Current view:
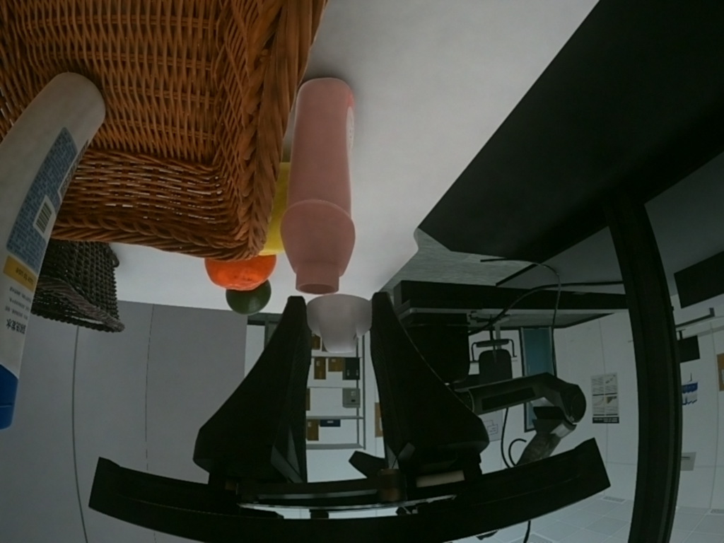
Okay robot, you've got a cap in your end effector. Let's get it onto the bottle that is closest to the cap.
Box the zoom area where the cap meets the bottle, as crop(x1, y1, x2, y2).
crop(220, 250, 390, 420)
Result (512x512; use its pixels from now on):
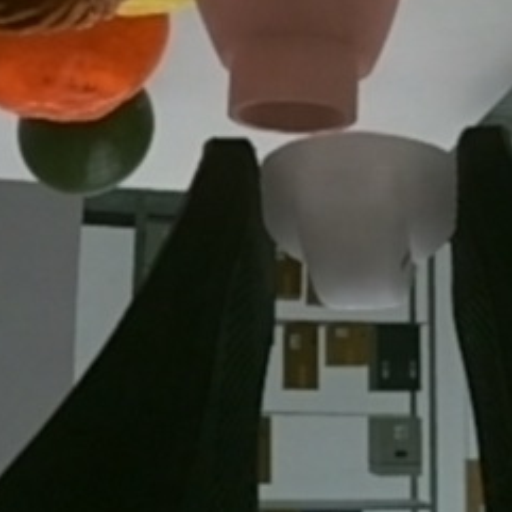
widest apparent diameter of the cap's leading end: 202 px
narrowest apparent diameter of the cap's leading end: 76 px
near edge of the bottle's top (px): (290, 97)
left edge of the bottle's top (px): (226, 115)
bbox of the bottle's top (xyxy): [226, 97, 358, 134]
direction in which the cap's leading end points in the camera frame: [-0.02, -0.88, 0.47]
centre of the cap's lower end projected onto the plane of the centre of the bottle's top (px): (361, 113)
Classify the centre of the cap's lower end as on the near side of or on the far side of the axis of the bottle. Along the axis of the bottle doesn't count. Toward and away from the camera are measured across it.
near side
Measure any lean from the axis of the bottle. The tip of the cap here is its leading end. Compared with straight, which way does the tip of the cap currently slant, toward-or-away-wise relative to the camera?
Away from the camera
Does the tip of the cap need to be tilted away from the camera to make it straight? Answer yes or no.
no
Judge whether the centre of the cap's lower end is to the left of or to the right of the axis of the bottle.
right
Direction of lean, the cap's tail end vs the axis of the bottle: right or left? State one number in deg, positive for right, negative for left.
0
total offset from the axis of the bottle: 10 mm
